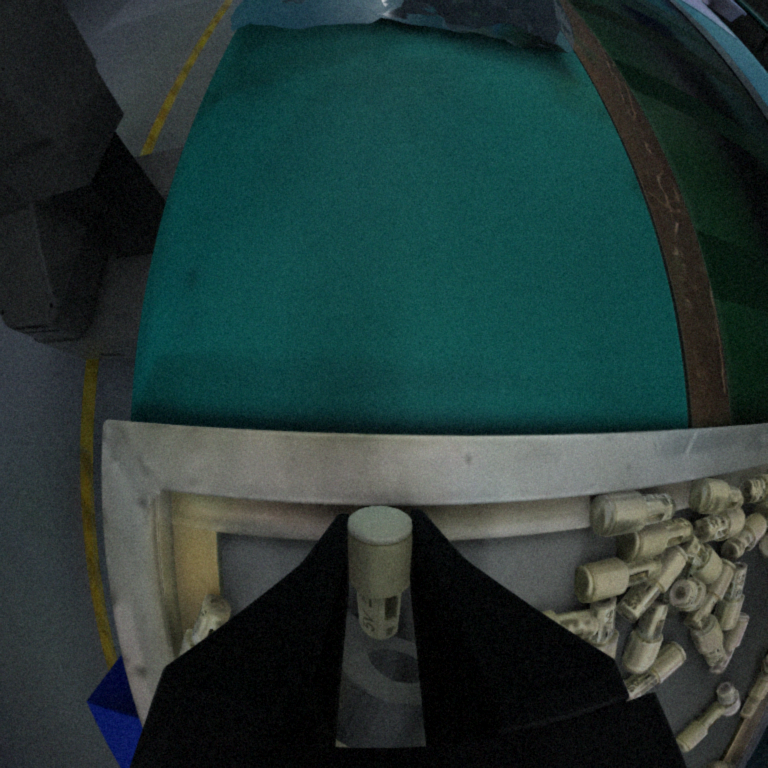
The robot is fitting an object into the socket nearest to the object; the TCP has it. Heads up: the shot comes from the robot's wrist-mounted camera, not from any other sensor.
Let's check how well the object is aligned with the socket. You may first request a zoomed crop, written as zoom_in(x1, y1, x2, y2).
zoom_in(210, 468, 510, 768)
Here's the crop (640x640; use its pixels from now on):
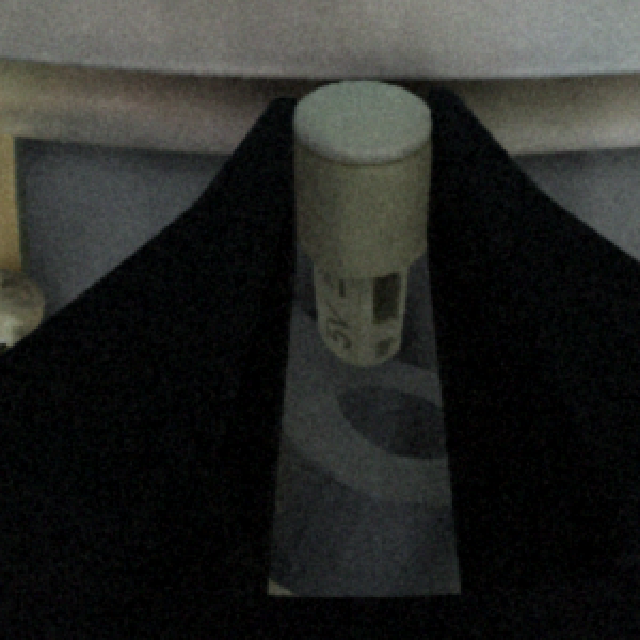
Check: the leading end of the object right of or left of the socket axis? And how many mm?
Left, 11.8 mm
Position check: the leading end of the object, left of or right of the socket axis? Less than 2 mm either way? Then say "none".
Left
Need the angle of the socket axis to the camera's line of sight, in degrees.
60°
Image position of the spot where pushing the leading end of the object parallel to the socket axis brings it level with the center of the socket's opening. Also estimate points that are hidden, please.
(331, 401)
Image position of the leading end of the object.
(359, 336)
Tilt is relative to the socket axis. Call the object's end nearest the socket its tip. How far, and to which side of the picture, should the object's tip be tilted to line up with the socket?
12° to the left
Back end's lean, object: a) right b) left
b
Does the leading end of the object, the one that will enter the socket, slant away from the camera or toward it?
away
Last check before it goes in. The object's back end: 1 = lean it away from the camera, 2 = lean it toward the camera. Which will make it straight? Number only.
1
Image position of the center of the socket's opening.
(400, 421)
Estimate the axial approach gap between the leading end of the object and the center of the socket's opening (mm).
14.0 mm
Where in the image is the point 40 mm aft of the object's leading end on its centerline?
(362, 140)
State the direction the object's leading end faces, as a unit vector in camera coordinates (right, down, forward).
[-0.02, 0.98, 0.19]
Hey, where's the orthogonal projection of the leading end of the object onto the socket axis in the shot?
(429, 356)
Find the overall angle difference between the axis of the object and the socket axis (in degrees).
28°
